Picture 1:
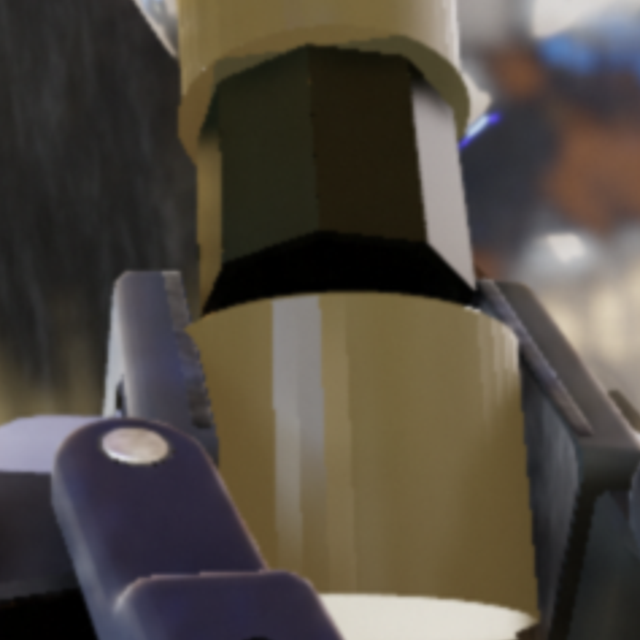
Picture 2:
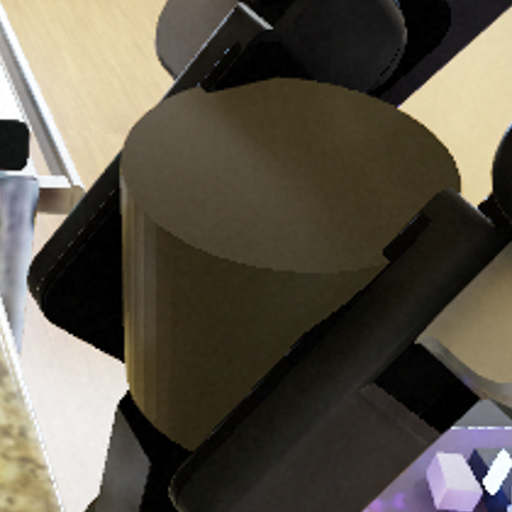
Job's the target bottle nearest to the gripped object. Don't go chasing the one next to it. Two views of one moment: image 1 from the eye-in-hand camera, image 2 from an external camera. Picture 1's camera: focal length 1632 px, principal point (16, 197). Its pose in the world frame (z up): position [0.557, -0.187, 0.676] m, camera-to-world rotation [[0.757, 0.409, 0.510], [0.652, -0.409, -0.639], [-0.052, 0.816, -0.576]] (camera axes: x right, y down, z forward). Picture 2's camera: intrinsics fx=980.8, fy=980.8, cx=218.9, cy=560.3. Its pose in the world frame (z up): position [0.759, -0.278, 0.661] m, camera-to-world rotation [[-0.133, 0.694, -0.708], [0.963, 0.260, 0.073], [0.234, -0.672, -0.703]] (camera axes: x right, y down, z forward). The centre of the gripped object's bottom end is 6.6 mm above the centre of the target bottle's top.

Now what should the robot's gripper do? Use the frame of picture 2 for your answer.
Swing the gripped object's tail end 8° right and 9° away from the camera, pivoting on its leading end. Shift the gripped object 2.0 mm left and 2.8 mm towards the camera. Then slide it straight on.
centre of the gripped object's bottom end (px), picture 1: (339, 347)
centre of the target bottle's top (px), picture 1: (335, 305)
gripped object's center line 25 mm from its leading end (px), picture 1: (350, 620)
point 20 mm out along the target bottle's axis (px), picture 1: (349, 494)
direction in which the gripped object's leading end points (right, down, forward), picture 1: [0.04, -0.92, 0.39]
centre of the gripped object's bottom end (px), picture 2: (265, 369)
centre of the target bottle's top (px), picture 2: (229, 422)
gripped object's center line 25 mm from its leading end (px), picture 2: (291, 169)
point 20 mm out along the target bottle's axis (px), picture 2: (276, 272)
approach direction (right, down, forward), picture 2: [-0.23, 0.67, 0.70]
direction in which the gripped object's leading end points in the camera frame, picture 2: [-0.06, 0.59, 0.80]
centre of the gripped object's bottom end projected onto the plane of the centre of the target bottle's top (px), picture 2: (250, 414)
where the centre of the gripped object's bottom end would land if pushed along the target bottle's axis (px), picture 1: (335, 287)
